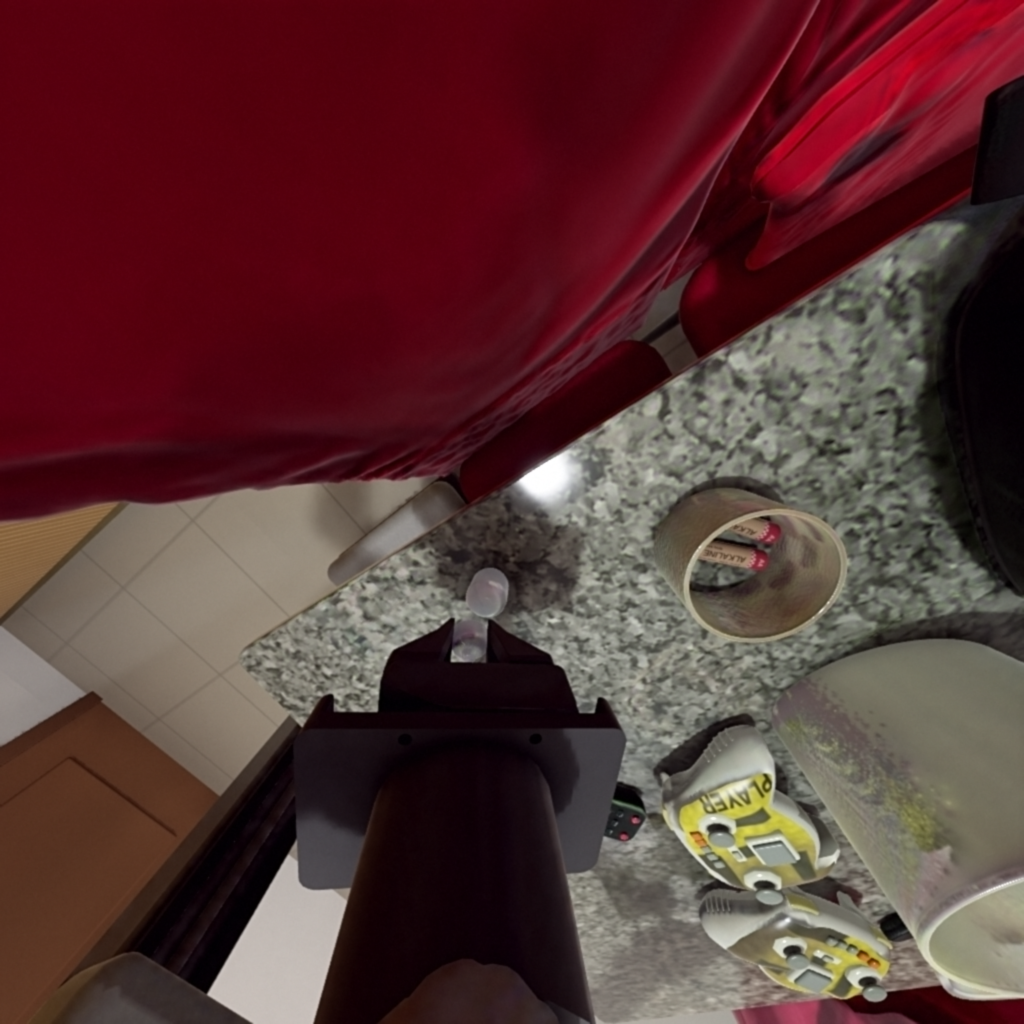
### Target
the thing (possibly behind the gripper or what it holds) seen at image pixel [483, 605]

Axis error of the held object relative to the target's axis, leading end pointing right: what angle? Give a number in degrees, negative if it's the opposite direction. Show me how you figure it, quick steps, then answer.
Leading end at [470, 632]
20 mm back along its center line: [469, 657]
If it were straight, that would be at [462, 654]
The difference has a component of 6.9 px right
At about 1.67 px/mm, that's 6.9 / 1.67 = 4.1 mm
Its back end leans asin(4.1 / 20) = 12° that way, so its leading end points left
Answer: -12
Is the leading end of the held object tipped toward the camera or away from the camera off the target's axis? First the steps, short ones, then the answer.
If it were straight, the held object would be seen about 41° from end-on
It's seen about 46° from end-on
Its back end leans 46 - 41 = 5° away from the camera, so its leading end points toward the camera
Answer: Toward
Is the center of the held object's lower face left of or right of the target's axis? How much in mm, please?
3.4 mm left
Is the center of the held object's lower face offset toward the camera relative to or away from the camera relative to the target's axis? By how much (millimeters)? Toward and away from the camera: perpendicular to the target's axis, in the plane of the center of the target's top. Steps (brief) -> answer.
Leading end at [470, 632], target at [483, 605]
Gap along the axis ≈ 13.8 mm
Pushed straight on, it lands at [474, 619]
Its miss has a component of 15.4 px away from the camera
Scale that way ≈ 1.21 px/mm
Offset = 15.4 / 1.21 = 12.7 mm
Answer: 12.7 mm away
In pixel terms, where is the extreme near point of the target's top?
[487, 595]
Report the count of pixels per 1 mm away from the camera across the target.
1.2
